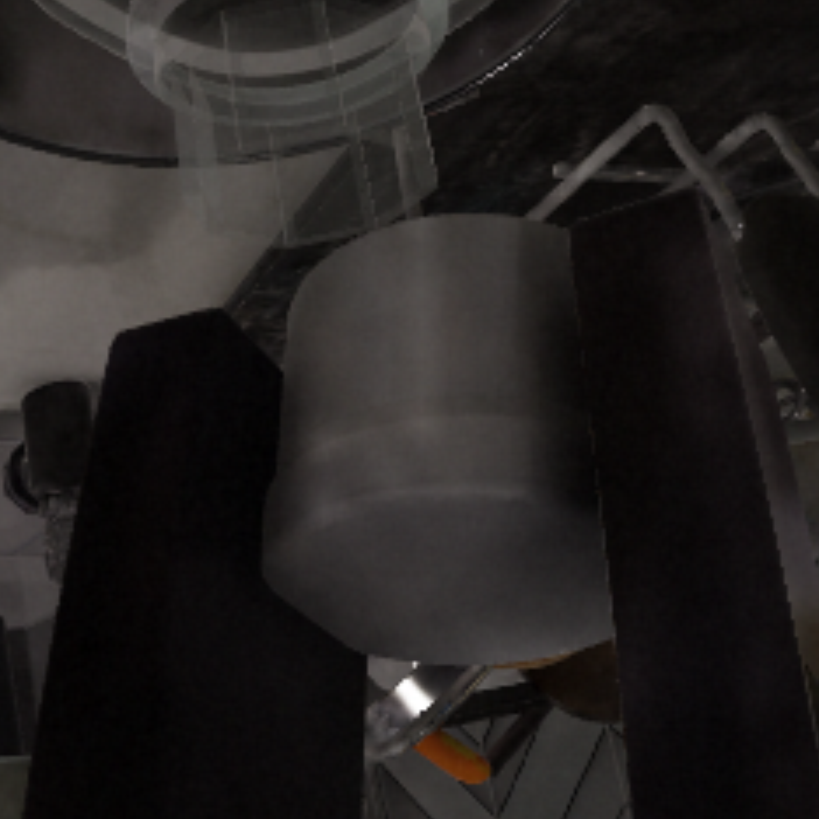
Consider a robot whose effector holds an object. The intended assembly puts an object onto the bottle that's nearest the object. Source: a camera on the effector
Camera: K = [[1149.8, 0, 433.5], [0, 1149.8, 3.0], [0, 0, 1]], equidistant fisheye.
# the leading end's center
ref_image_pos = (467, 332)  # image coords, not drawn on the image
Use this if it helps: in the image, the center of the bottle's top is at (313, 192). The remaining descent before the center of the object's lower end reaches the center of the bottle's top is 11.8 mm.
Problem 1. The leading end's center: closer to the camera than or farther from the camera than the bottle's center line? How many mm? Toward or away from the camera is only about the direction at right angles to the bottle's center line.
0.5 mm farther

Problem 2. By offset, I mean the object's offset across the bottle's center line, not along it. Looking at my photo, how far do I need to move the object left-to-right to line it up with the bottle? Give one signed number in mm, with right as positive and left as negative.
-8.2 mm

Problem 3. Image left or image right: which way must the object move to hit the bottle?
Image left

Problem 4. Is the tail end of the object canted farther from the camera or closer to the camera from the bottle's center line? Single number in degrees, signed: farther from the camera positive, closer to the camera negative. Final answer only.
-18.9

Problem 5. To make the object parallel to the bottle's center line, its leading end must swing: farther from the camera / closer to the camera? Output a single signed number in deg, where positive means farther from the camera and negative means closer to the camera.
-18.9

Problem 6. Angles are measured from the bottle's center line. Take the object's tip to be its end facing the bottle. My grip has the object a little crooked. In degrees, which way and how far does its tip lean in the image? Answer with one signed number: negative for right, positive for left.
-9.9°

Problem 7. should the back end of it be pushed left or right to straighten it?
right

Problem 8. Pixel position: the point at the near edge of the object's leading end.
(462, 209)

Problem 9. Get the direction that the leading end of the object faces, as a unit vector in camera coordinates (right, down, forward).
[0.00, -0.59, 0.81]

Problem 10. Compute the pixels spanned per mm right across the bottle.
14.5

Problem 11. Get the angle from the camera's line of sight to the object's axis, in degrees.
52.4

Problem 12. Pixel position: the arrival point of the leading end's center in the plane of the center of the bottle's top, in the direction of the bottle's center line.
(431, 173)
